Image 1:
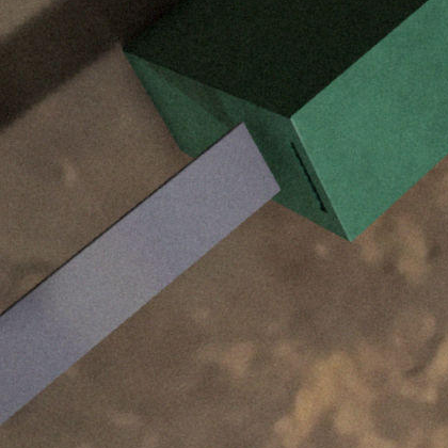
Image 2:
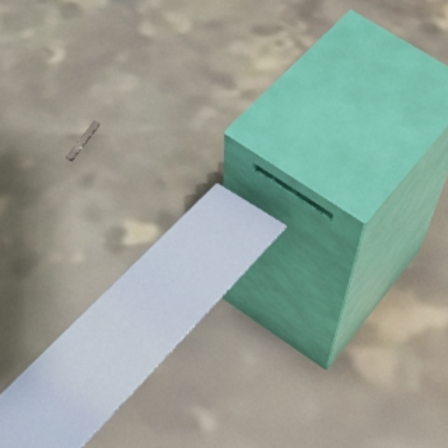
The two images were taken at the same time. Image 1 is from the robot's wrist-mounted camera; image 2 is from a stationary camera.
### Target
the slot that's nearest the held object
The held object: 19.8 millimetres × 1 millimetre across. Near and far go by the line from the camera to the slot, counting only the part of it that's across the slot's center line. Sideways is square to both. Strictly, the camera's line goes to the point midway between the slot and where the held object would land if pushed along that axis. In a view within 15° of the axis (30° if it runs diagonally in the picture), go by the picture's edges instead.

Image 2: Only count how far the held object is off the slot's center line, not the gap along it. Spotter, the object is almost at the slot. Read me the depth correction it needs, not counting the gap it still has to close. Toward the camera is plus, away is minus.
+9.1 mm
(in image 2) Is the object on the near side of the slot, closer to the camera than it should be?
No
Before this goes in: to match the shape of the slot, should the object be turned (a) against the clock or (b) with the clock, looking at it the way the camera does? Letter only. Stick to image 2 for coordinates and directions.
b
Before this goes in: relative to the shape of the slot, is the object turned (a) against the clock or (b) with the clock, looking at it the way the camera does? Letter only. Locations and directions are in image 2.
a
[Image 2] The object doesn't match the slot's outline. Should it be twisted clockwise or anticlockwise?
clockwise
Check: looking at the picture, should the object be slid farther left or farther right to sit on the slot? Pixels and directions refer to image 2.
Farther right
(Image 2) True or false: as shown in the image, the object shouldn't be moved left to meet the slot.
True
